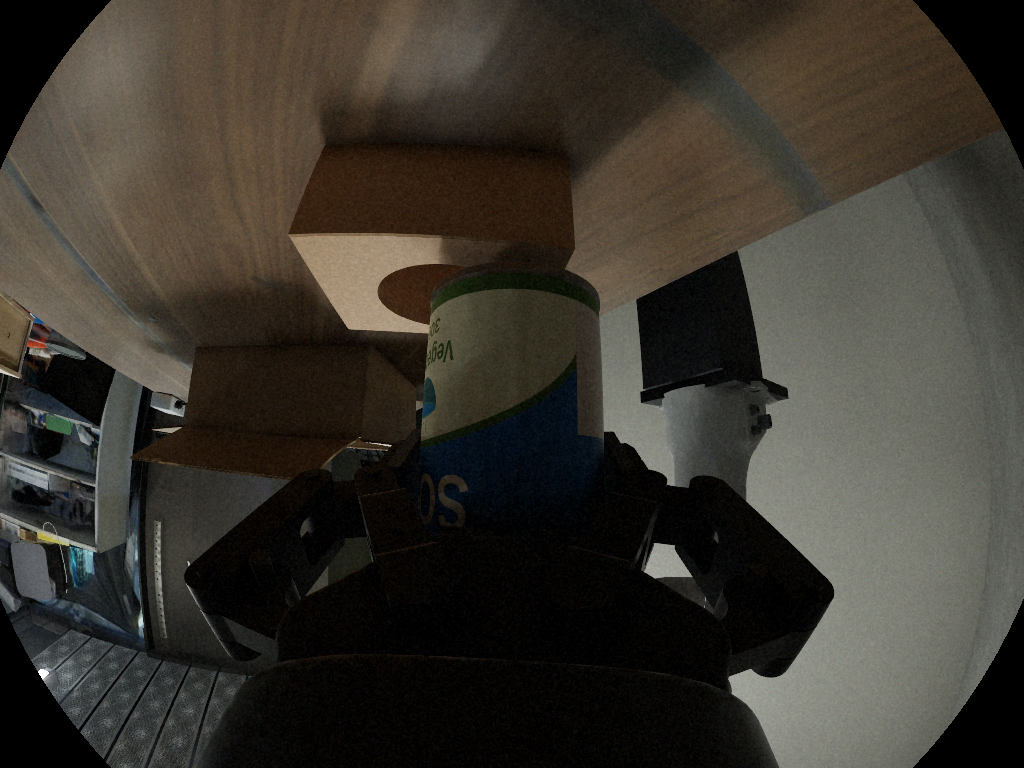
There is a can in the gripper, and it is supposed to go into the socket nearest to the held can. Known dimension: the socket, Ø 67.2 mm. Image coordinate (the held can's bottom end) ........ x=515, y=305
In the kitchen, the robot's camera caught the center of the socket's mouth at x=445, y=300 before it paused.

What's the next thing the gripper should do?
Move the can 30 mm left and 33 mm to the far side. Then slide it straight in.
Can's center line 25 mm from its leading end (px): x=514, y=365
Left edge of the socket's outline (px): x=378, y=297
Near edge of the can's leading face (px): x=528, y=261
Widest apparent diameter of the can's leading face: 168 px
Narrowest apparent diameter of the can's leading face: 74 px
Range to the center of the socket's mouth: 18.8 cm
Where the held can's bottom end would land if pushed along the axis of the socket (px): x=516, y=270
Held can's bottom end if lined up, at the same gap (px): x=442, y=331
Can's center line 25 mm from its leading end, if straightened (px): x=513, y=365
